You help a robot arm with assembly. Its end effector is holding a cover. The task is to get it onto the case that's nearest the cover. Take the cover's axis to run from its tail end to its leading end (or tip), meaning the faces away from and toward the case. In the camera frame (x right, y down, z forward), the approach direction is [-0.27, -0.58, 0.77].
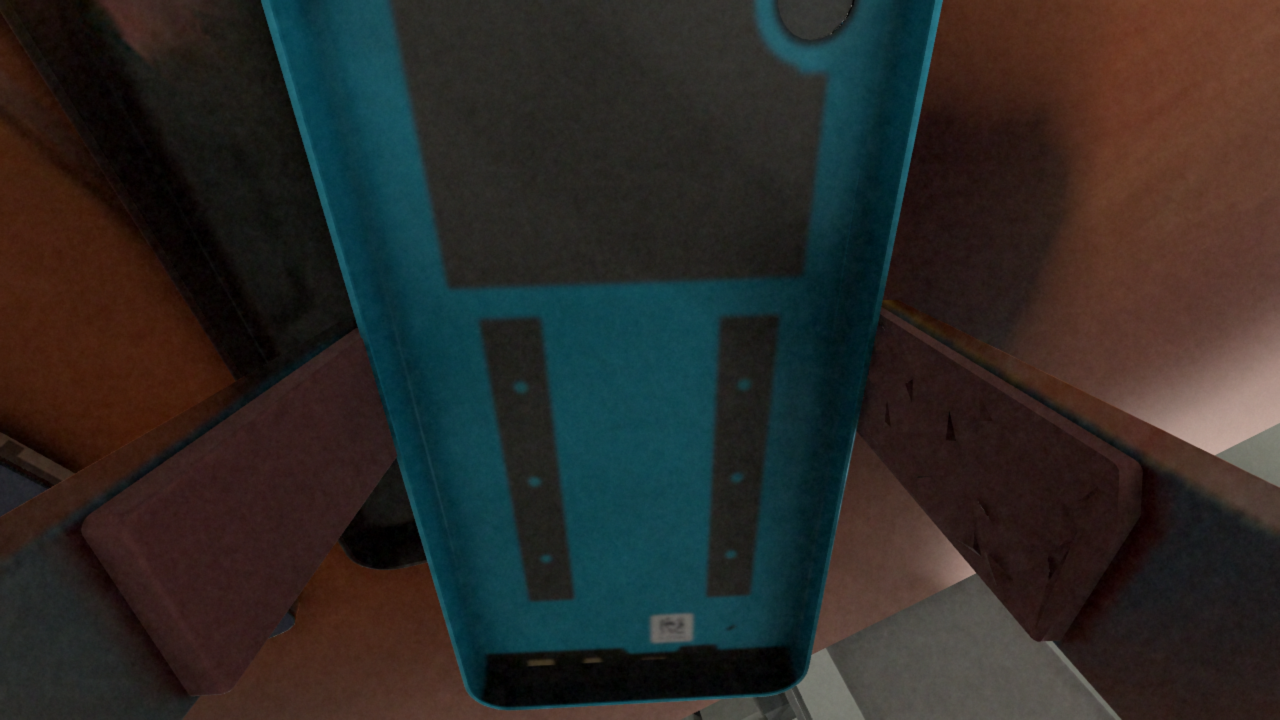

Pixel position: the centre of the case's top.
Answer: [441, 310]

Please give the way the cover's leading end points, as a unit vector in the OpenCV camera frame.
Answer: [-0.04, -0.42, 0.90]

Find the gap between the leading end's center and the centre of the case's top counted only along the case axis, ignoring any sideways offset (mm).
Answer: 28.2 mm

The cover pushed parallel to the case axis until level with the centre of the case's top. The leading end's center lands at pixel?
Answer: [593, 291]

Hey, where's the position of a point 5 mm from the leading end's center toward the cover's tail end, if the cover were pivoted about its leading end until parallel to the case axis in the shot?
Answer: [632, 386]

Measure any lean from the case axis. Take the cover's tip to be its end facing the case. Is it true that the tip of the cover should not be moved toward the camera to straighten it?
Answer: No

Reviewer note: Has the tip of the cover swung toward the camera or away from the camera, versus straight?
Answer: The tip has swung 12° away from the camera.

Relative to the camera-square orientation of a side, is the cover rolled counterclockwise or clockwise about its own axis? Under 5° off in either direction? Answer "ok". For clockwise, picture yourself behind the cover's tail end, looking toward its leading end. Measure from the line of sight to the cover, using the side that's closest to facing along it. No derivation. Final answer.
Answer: ok

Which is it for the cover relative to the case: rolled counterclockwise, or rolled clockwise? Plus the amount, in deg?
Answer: counterclockwise, 1°

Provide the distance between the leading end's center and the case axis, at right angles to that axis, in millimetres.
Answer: 31.7 mm
